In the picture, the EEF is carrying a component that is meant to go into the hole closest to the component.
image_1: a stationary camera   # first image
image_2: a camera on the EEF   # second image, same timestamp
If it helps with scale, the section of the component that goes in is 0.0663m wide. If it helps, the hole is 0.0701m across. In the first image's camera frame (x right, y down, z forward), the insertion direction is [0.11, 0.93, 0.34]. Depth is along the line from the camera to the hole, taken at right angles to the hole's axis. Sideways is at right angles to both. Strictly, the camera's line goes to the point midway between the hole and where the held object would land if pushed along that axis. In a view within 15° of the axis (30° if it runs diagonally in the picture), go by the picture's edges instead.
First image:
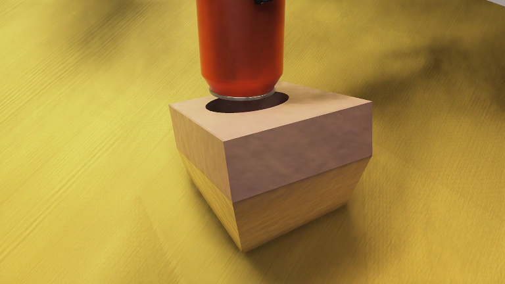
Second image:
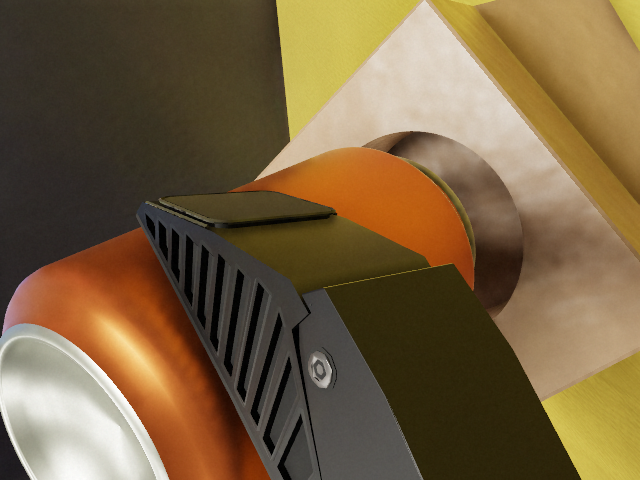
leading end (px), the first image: (242,90)
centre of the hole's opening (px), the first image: (247,101)
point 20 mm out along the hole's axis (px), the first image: (244,77)
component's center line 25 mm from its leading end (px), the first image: (241,59)
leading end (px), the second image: (393,239)
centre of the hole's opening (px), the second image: (413,240)
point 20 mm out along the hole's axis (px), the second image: (386,255)
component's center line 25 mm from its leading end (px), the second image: (350,269)
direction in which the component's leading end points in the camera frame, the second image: [0.57, -0.33, 0.75]
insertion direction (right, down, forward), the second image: [0.53, -0.22, 0.82]
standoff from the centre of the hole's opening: 10 mm
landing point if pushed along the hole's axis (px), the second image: (406,233)
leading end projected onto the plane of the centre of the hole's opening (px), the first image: (243,101)

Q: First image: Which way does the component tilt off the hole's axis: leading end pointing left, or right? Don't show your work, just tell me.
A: left

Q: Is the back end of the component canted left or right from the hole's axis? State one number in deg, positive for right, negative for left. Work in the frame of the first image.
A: +6

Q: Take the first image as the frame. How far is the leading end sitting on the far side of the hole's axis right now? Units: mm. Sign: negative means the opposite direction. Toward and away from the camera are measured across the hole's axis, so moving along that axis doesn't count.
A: -2

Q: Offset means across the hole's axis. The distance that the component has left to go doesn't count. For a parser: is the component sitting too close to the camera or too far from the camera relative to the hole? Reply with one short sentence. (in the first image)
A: It is too close to the camera.

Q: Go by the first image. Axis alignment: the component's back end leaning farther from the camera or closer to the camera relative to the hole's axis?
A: closer

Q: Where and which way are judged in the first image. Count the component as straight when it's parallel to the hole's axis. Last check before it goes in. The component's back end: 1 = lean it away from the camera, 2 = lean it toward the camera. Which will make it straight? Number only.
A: 1

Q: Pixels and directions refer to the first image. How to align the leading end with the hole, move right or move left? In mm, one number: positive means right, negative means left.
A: +3

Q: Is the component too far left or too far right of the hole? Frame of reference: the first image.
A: left
